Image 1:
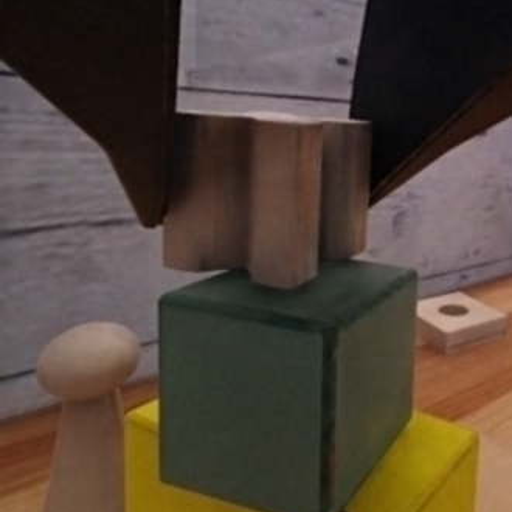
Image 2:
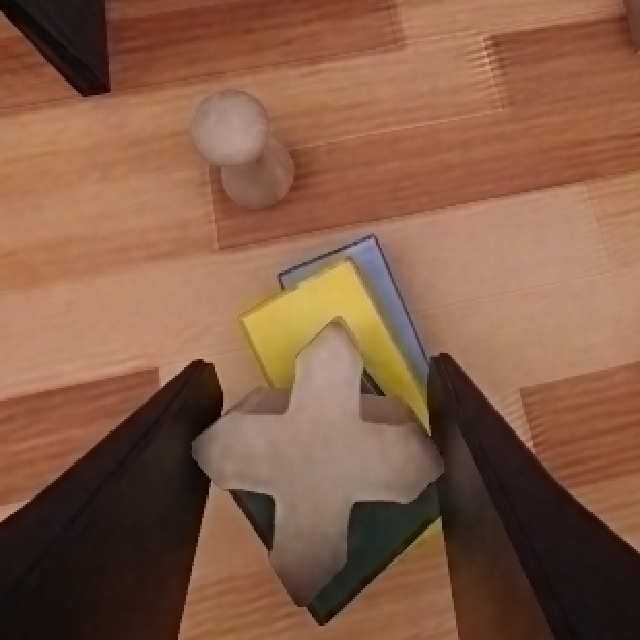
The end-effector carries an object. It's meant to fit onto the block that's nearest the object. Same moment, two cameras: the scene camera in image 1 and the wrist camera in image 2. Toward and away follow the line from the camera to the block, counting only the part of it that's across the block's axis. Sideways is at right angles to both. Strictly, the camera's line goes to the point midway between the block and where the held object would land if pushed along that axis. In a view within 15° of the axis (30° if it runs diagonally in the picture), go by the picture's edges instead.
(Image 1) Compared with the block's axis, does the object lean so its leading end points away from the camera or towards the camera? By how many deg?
2° away
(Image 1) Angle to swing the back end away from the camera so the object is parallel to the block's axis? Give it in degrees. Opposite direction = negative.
2
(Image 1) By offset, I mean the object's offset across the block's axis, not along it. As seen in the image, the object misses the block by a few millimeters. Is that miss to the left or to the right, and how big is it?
To the left, 5 mm
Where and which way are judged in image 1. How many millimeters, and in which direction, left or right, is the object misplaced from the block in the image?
5 mm, left
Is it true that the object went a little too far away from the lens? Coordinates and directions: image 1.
Yes
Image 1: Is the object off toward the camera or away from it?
away
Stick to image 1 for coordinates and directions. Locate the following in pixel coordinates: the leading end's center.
(274, 258)
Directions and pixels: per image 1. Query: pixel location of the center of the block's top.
(304, 278)
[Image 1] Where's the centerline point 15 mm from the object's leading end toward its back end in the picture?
(276, 174)
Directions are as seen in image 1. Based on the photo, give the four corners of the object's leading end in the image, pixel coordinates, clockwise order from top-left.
(157, 269), (263, 233), (369, 249), (290, 292)
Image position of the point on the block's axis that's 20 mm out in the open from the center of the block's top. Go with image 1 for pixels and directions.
(308, 157)
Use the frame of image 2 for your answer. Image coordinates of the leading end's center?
(326, 419)
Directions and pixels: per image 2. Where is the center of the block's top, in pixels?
(338, 486)
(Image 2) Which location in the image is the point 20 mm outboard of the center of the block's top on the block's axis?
(336, 525)
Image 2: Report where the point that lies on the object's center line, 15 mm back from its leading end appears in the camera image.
(322, 439)
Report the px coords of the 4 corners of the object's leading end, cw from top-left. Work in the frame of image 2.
(223, 413), (339, 313), (429, 425), (312, 536)
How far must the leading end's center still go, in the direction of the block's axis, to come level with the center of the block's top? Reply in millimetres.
1 mm
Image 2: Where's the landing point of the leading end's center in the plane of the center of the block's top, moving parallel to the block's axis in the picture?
(326, 418)
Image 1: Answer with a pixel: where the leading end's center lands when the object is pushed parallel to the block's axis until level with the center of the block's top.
(274, 263)
